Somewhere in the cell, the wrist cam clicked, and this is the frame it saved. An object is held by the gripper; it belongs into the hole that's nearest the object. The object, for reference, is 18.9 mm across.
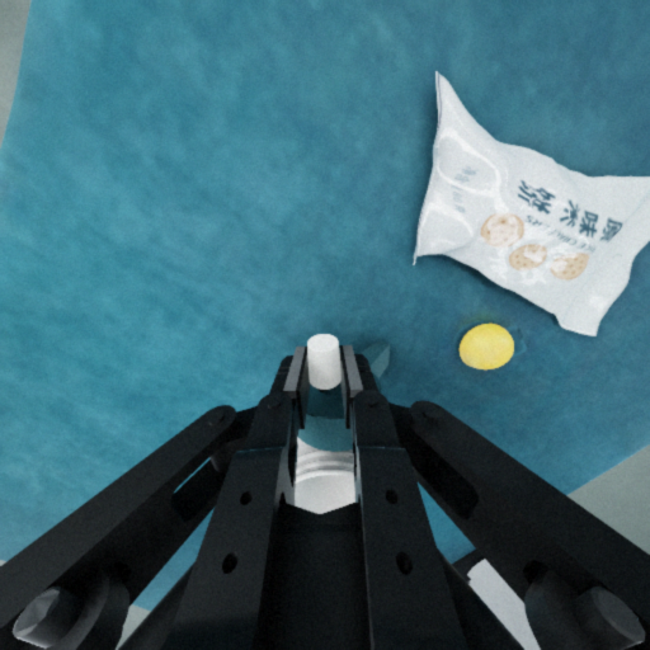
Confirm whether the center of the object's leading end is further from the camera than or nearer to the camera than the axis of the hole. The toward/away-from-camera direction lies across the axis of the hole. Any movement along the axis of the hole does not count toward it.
nearer
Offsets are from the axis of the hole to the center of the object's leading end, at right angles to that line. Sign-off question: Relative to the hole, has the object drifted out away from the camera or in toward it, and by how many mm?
In toward the camera, 15.8 mm
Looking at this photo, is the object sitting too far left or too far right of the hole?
It's sitting too far left.
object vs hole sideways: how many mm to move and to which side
5.2 mm, right
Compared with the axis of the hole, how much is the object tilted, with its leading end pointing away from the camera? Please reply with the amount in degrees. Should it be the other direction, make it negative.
+13
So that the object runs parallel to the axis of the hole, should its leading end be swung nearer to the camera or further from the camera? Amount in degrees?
nearer, 13 deg
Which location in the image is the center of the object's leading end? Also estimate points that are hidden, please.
[325, 376]
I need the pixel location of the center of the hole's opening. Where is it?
[334, 383]
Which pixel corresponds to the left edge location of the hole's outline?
[315, 384]
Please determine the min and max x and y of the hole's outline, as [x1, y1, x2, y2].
[315, 373, 352, 395]
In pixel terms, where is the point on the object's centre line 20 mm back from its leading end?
[323, 348]
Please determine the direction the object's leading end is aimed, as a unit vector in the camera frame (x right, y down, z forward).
[0.05, 0.86, 0.51]
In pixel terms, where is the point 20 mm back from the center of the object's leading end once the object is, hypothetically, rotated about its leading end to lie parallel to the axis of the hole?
[323, 344]
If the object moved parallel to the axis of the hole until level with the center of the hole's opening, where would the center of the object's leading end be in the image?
[326, 399]
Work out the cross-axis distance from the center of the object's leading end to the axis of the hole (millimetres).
16.6 mm
